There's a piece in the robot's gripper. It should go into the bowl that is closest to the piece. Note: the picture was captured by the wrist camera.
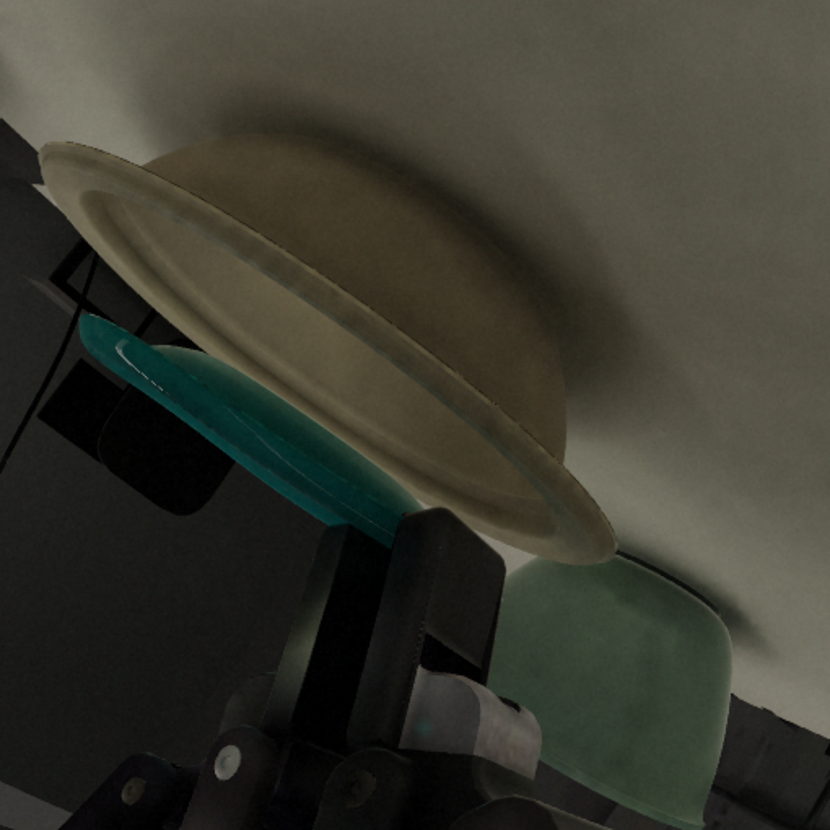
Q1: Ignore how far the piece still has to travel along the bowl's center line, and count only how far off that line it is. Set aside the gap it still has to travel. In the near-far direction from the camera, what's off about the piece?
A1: It's too near the camera.

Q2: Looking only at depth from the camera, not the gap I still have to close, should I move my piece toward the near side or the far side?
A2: Toward the far side.

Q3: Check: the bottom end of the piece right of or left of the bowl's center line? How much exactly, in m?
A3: right, 0.0086 m

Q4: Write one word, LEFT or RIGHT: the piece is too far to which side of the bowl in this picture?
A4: RIGHT

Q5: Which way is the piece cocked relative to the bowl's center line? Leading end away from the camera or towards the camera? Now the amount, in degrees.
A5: 0°

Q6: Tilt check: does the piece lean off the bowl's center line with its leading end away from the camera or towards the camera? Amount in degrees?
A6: 0°

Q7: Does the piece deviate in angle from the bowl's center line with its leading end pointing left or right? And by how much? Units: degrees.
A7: 0°
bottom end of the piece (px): (309, 432)
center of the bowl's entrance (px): (298, 381)
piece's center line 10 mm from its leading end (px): (281, 471)
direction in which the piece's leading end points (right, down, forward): [0.58, -0.77, 0.27]
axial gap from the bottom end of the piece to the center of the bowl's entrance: 0.0103 m
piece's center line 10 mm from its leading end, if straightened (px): (281, 471)
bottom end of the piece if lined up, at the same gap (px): (272, 416)
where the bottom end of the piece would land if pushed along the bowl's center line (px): (337, 392)
